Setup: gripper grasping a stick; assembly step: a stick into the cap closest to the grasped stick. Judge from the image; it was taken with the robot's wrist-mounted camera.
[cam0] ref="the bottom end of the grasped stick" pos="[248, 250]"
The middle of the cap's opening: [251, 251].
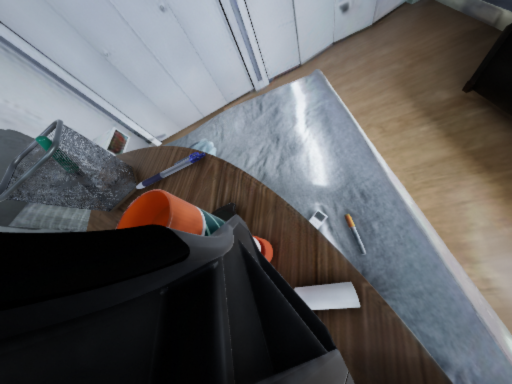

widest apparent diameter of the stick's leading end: 28 px
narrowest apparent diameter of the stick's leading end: 24 px

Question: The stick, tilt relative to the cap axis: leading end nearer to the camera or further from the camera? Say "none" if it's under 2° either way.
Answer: none

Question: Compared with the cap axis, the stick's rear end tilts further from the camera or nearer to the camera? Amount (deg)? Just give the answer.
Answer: nearer, 1°
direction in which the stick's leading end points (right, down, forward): [0.34, 0.41, 0.84]

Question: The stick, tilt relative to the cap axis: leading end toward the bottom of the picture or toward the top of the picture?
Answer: down

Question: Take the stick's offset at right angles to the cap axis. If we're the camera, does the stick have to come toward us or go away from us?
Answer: toward us
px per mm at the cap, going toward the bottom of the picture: 1.2
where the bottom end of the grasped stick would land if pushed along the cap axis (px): [248, 250]
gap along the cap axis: 1.6 mm
